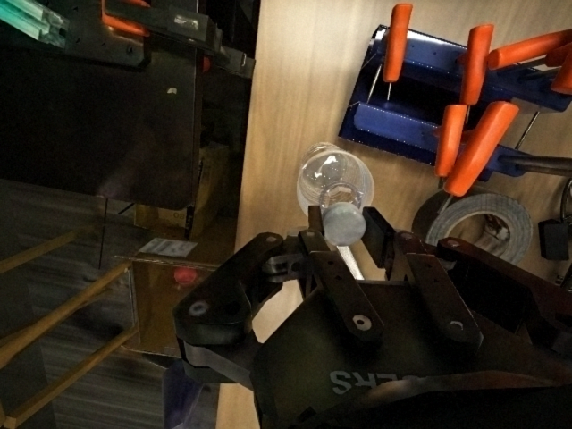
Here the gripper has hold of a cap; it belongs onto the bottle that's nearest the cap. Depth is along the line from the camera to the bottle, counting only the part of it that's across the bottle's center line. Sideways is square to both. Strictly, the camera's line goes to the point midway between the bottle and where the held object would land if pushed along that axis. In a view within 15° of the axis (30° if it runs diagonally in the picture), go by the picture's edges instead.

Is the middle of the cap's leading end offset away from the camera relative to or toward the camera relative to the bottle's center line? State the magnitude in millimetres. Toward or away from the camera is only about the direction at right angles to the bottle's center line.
6 mm away

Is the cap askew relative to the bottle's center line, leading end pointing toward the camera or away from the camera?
toward
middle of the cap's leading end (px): (340, 220)
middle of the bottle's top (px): (341, 204)
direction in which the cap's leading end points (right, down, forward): [0.02, -0.50, 0.87]
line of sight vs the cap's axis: 33.0°
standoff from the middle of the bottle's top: 12 mm
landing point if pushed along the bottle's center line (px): (338, 214)
